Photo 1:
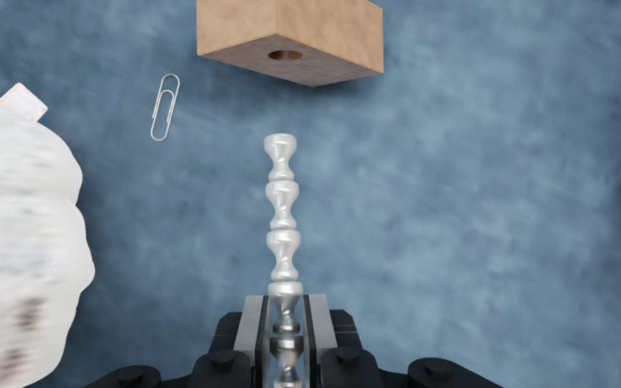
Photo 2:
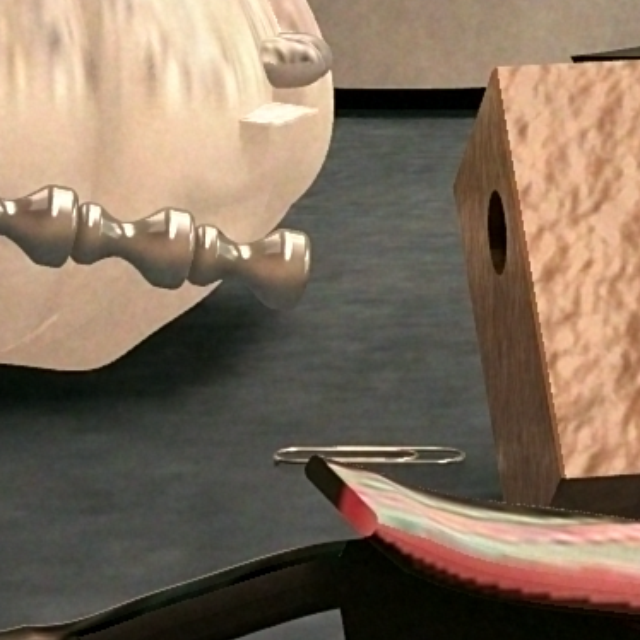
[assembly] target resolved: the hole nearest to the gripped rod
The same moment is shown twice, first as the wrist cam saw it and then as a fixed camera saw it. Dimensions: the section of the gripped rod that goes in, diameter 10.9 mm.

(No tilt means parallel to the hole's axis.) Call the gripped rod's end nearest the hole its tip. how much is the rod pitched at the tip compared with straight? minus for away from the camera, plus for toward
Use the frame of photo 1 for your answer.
-14°
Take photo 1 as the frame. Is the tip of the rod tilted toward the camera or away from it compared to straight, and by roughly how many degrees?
Away from the camera, 14°
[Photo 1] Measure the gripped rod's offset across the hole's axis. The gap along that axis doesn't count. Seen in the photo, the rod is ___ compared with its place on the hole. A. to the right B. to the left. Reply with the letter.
B
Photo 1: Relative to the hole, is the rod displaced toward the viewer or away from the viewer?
Away from the viewer
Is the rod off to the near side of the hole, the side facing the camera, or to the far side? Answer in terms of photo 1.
far
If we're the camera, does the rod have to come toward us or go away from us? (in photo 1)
toward us
